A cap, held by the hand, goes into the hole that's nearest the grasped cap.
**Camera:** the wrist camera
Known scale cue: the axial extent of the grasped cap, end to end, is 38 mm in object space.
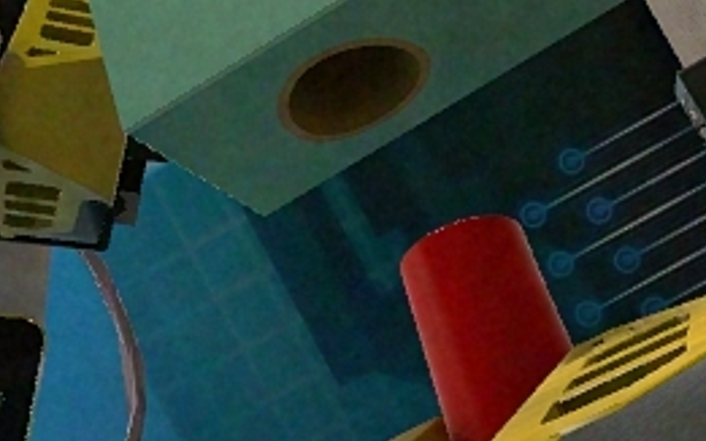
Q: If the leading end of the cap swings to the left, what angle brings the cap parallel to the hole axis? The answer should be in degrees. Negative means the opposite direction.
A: +4
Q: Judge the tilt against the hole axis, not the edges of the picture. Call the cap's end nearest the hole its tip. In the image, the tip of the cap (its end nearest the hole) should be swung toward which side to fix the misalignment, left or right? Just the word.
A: left
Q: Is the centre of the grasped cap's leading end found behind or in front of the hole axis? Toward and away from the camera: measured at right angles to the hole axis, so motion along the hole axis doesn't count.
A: behind
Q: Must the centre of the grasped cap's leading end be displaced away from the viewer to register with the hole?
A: no
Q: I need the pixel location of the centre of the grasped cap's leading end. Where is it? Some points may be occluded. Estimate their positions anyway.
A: (461, 249)
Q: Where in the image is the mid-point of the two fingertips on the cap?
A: (536, 405)
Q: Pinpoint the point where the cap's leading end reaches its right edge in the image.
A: (521, 226)
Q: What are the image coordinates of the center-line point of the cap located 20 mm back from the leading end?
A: (516, 406)
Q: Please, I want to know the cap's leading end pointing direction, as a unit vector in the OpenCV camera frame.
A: [-0.33, -0.75, 0.57]
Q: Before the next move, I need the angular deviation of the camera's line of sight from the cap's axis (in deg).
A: 65°
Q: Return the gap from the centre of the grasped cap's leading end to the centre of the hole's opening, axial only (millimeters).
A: 21 mm
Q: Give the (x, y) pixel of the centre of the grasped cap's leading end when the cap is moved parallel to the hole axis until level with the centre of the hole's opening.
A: (400, 113)
